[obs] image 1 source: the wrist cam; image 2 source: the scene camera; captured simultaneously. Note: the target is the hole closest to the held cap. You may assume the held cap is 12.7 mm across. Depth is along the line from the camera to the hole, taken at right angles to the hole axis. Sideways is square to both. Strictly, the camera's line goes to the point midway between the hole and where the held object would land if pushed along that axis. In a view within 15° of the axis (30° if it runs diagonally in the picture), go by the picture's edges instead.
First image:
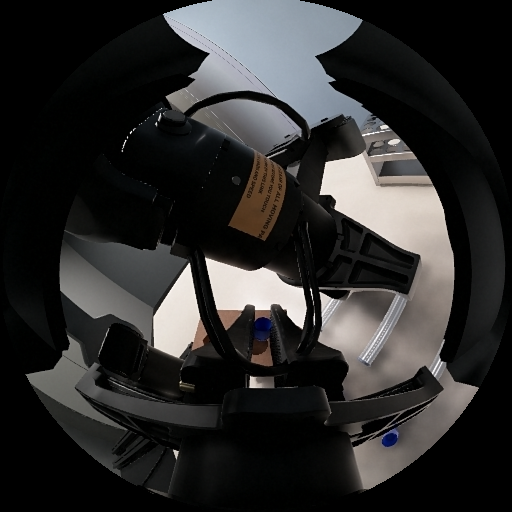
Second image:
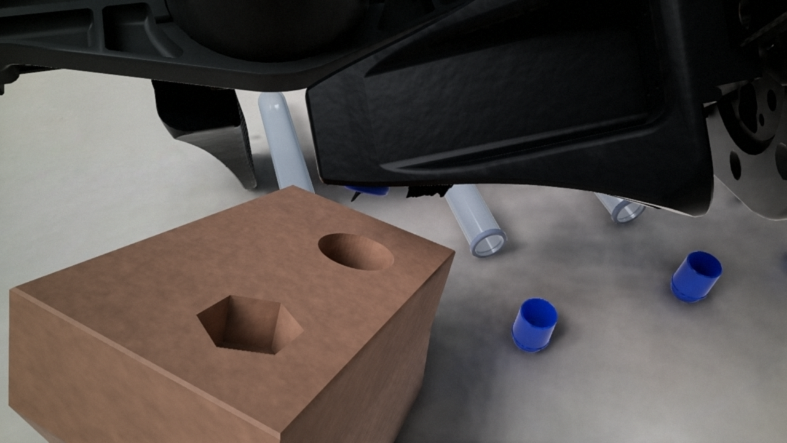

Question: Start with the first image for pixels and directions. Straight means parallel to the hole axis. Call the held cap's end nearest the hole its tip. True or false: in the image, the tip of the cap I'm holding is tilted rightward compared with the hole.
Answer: False

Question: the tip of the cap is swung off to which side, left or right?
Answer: left

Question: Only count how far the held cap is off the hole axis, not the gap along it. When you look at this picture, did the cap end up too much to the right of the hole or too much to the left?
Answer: right
